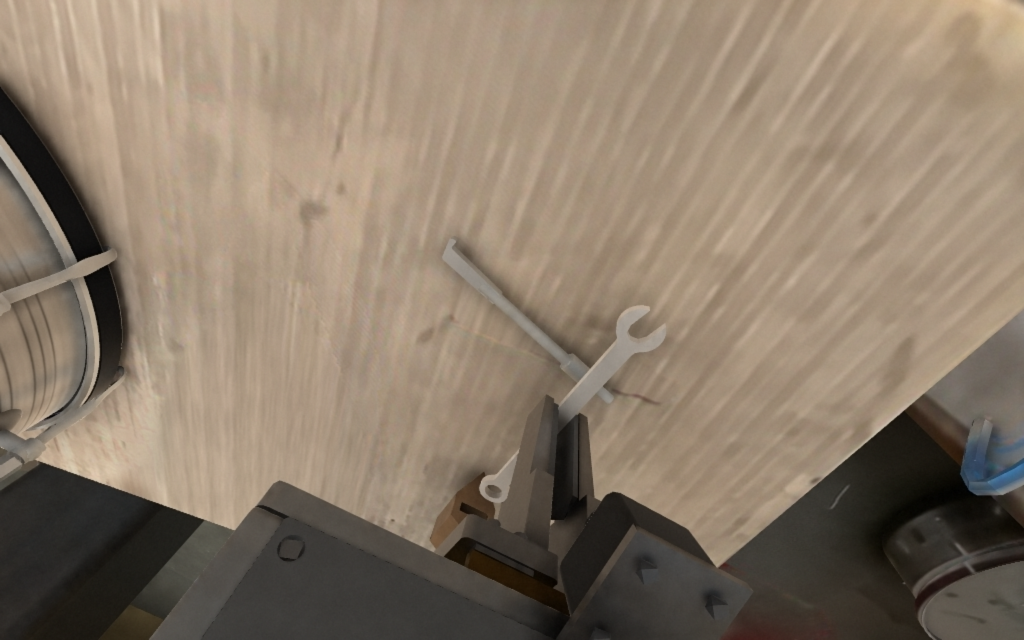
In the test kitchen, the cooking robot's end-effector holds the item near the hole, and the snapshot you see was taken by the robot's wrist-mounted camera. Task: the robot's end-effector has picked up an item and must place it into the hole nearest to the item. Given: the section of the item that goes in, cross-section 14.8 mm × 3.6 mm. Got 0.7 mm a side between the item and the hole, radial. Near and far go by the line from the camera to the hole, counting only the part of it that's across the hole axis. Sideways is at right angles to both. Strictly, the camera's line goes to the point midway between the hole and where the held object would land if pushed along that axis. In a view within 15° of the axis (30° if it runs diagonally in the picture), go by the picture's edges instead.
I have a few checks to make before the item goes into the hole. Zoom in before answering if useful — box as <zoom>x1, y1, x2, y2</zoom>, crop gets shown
<zoom>420, 450, 520, 550</zoom>
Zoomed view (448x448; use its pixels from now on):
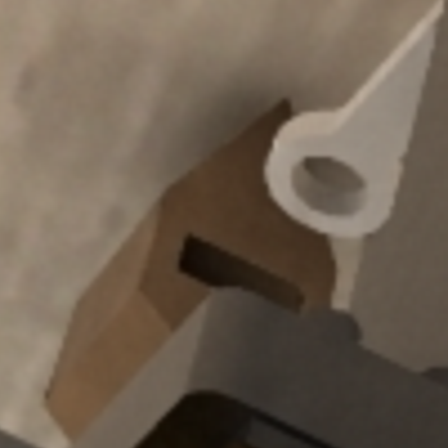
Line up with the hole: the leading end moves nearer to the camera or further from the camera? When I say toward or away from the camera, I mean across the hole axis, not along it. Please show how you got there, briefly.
Leading end at (303, 208), hole at (241, 279)
Gap along the axis ≈ 19.6 mm
Pushed straight in, it lands at (227, 294)
Its miss has a component of 20.7 px nearer to the camera
Scale that way ≈ 7.2 px/mm
Offset = 20.7 / 7.2 = 2.9 mm
Answer: Further
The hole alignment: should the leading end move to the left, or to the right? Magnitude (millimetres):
Right, 0.1 mm
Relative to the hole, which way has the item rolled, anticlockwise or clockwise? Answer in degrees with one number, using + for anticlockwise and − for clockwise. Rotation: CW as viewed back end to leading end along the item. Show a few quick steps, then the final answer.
Across its leading end, its midline runs from (270, 187) to (335, 229)
Matched to the hole, that would run from (269, 191) to (337, 225)
So it's rolled about 7° clockwise
Answer: -7
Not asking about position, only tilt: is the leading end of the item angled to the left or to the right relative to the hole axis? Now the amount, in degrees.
Left, 1 degree
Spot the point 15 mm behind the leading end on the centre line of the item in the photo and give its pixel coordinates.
(366, 137)
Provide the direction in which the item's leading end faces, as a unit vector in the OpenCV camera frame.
[-0.49, 0.72, 0.49]
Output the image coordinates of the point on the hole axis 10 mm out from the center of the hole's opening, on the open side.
(279, 236)
